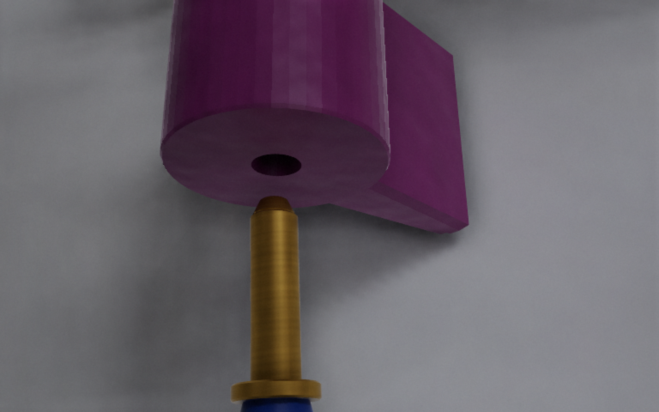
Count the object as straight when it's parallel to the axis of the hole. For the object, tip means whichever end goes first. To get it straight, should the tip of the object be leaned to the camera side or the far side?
Lean it 3° to the far side.
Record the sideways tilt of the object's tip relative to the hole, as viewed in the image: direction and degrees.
Left, 2°
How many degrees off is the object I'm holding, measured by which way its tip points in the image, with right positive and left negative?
-2°
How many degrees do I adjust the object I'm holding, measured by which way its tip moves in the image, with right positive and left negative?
2°
